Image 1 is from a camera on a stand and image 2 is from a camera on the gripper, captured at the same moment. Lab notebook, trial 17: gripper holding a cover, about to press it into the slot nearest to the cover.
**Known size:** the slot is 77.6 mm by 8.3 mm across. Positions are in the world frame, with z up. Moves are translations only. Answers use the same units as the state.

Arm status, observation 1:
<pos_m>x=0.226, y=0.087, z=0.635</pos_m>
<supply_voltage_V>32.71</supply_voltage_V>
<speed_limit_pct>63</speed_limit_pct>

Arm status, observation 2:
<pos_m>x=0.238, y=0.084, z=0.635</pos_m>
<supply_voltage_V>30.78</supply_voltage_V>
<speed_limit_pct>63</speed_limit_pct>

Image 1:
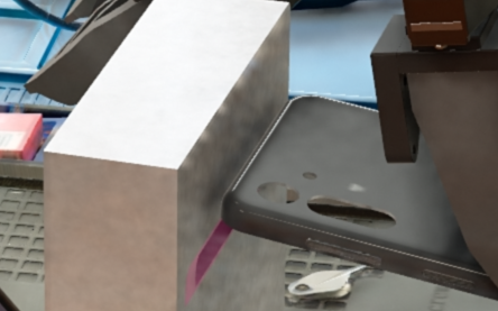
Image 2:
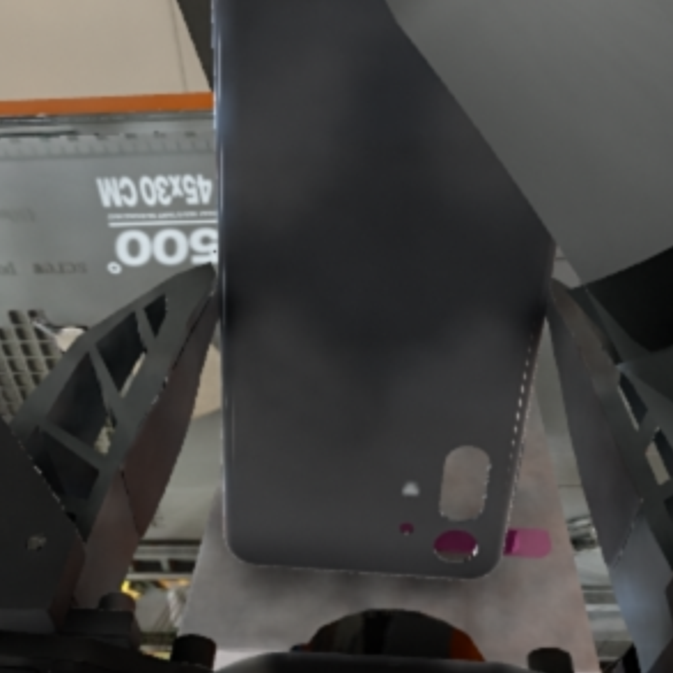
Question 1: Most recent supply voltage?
30.78 V
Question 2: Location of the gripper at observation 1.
x=0.226, y=0.087, z=0.635
